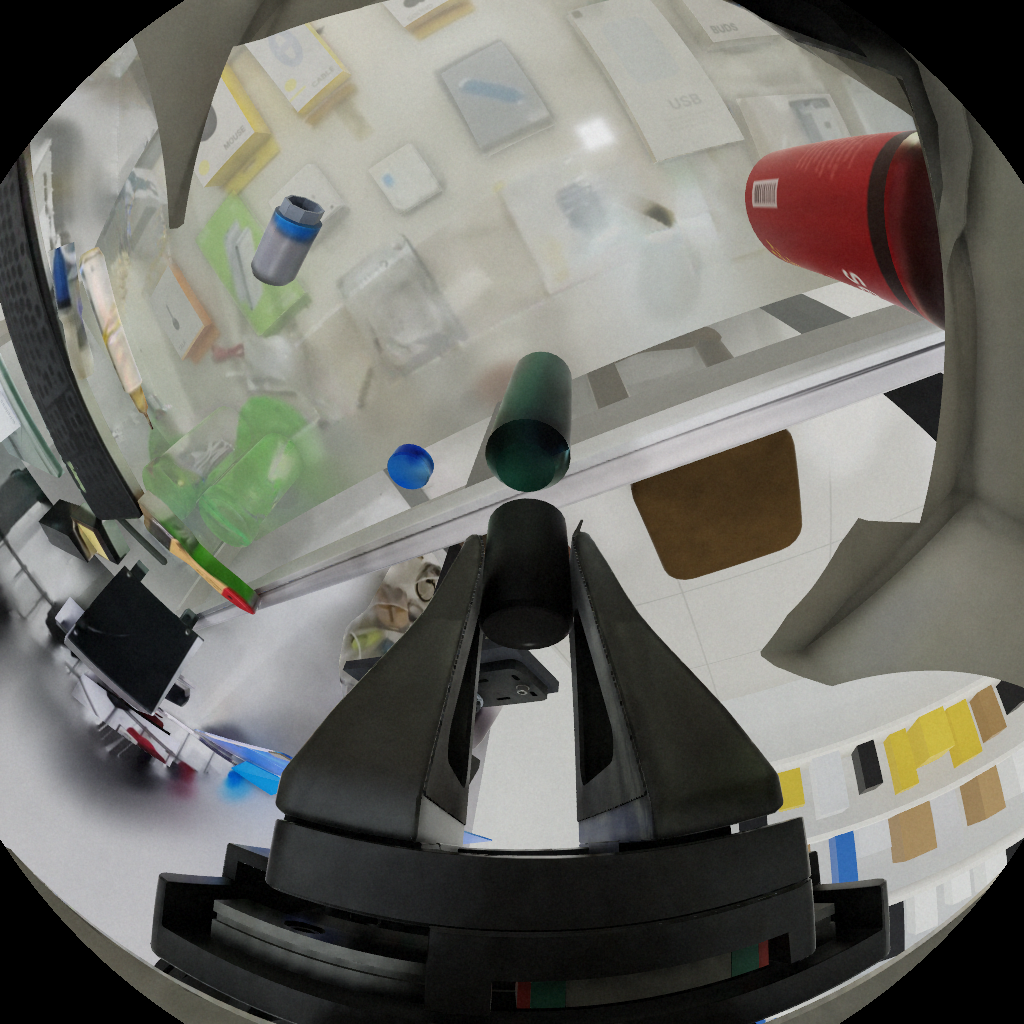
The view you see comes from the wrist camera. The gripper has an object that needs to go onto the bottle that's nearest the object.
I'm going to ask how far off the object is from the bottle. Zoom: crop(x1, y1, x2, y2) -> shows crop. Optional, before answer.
crop(410, 360, 700, 650)
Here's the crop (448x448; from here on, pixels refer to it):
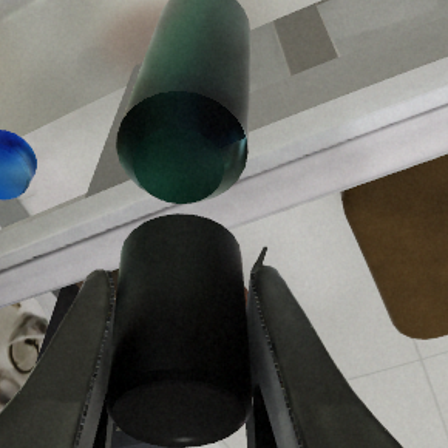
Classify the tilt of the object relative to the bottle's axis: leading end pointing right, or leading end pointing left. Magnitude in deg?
Left, 5.9 degrees
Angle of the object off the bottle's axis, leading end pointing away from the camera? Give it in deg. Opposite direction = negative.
-2.6
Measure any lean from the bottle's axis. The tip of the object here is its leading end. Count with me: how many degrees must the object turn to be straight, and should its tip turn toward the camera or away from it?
2.6 degrees, away from the camera.
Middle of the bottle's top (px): (178, 167)
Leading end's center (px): (181, 259)
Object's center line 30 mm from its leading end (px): (179, 408)
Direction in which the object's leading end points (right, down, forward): [0.03, -0.68, 0.73]
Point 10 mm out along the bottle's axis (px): (172, 195)
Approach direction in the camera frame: [0.13, -0.64, 0.76]
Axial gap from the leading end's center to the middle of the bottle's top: 27.6 mm
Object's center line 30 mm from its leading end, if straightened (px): (158, 400)
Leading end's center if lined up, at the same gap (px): (161, 256)
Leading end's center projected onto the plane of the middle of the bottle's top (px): (194, 170)
